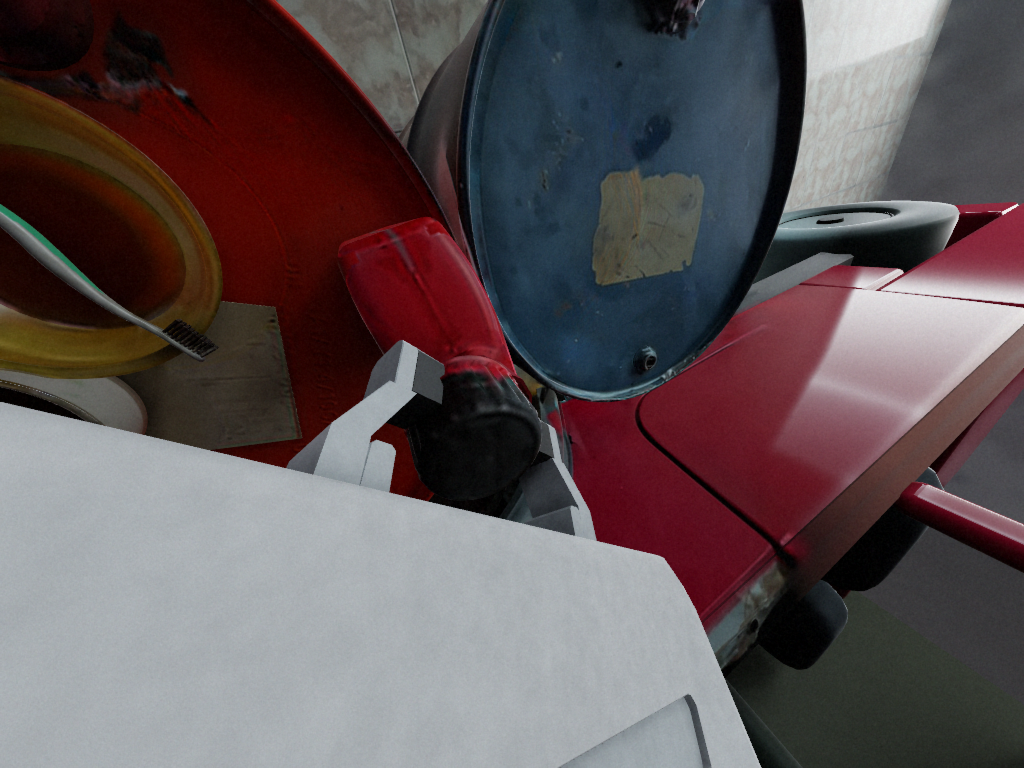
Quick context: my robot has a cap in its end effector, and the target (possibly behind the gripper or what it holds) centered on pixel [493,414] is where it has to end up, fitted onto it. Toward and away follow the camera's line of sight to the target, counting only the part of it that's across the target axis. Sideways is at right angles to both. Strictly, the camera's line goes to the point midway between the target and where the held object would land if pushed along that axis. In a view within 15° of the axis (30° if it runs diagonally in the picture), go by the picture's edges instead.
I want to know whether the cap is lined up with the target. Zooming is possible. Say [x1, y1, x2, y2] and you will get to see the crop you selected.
[250, 230, 570, 550]
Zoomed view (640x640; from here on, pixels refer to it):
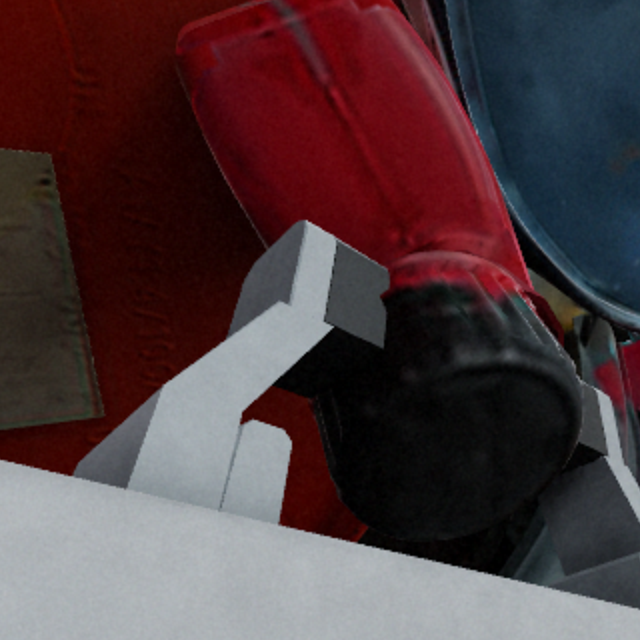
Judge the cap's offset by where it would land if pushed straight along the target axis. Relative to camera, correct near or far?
Far
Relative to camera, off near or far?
Near
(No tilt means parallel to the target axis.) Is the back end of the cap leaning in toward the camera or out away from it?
away
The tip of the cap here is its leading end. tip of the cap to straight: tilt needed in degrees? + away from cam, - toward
+3°
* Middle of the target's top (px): x=486, y=369
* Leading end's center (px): x=427, y=358
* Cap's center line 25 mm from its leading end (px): x=469, y=444
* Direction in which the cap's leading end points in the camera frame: [-0.39, -0.48, 0.79]
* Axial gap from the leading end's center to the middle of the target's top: 4.6 mm
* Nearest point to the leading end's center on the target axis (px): x=495, y=379
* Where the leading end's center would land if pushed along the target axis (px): x=419, y=348
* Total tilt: 7 degrees
